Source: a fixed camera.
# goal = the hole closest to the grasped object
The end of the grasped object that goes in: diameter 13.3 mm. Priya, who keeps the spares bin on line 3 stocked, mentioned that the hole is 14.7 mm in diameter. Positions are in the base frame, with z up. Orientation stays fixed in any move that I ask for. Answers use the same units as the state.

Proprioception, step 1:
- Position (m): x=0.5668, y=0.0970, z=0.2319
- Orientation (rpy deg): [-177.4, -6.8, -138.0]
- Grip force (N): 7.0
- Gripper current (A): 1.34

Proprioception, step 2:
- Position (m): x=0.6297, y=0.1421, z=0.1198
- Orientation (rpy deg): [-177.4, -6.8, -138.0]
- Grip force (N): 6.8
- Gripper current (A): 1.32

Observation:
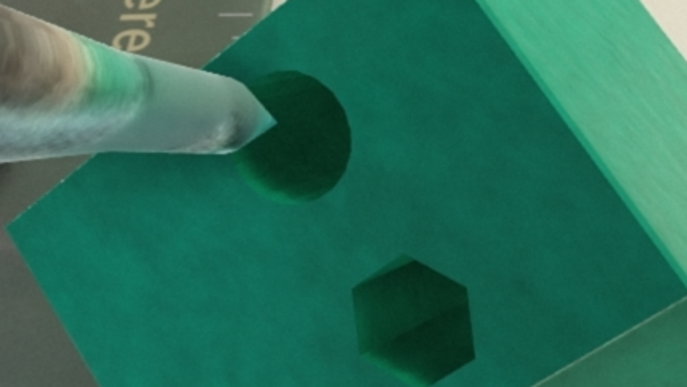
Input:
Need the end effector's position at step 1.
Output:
x=0.5668, y=0.0970, z=0.2319
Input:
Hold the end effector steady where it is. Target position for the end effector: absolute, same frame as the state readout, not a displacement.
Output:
x=0.6297, y=0.1421, z=0.1198
